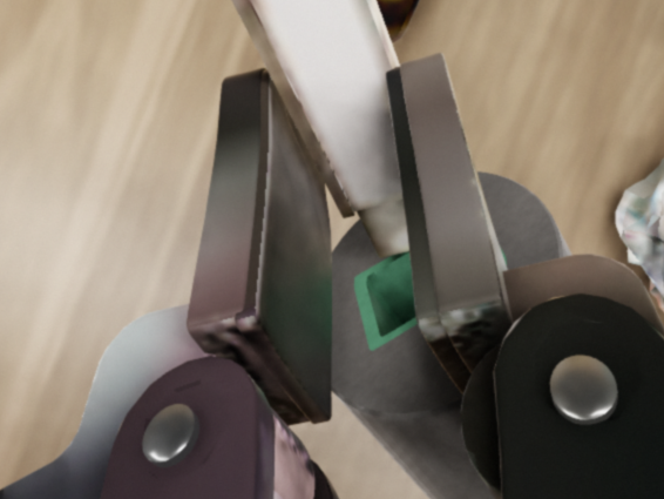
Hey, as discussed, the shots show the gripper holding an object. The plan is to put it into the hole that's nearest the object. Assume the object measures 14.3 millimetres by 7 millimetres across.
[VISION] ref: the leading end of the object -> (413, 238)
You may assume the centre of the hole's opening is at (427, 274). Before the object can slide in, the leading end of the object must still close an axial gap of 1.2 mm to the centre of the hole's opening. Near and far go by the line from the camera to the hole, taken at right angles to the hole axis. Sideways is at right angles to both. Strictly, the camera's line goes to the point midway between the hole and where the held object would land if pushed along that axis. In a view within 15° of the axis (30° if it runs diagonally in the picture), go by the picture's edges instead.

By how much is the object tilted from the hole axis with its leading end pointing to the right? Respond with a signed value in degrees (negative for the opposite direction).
-7
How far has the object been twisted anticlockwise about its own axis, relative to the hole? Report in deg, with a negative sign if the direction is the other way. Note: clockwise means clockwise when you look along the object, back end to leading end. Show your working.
Across its leading end, its midline runs from (378, 247) to (449, 229)
Matched to the hole, that would run from (379, 253) to (447, 223)
So it's rolled about 12° clockwise
=> -12
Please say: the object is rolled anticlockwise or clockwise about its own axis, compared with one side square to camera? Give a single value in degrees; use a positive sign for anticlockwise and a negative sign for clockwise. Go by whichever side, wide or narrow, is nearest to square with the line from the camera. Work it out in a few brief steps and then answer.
Across its leading end, its midline runs from (378, 247) to (449, 229)
Square to the camera, that would run from (379, 254) to (446, 223)
So it's rolled about 13° clockwise
=> -13
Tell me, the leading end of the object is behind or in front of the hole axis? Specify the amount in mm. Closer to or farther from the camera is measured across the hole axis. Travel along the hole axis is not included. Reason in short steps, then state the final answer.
Leading end at (413, 238), hole at (427, 274)
Gap along the axis ≈ 1.2 mm
Pushed straight in, it lands at (416, 243)
Its miss has a component of 31.4 px away from the viewer
Scale that way ≈ 4.87 px/mm
Offset = 31.4 / 4.87 = 6.4 mm
=> 6.4 mm behind
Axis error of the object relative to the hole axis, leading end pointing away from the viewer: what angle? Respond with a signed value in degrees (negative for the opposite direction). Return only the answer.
+9
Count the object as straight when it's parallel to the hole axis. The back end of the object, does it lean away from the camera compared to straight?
No
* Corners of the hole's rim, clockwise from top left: (364, 277), (469, 217), (497, 271), (380, 337)
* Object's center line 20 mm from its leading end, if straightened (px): (354, 149)
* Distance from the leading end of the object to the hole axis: 6.6 mm
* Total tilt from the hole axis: 11 degrees
